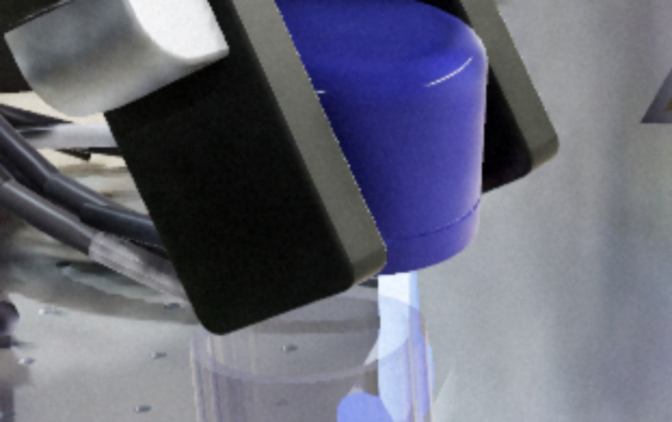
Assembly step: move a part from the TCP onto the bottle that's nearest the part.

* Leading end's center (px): x=334, y=220
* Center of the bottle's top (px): x=308, y=334
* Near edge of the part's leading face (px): x=339, y=279
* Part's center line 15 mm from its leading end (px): x=341, y=90
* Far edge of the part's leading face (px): x=329, y=166
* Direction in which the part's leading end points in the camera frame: [-0.03, 0.91, 0.42]
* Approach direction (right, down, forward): [0.10, 0.92, 0.37]
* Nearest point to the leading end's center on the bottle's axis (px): x=301, y=266
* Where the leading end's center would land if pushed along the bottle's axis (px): x=340, y=285
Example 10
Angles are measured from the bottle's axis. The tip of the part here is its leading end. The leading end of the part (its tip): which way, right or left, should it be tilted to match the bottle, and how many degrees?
Right, 7°
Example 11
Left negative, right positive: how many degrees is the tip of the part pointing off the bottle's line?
-7°
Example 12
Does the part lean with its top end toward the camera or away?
toward
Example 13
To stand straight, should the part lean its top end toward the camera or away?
away
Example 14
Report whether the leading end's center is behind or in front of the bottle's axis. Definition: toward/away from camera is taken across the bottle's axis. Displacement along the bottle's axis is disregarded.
Behind
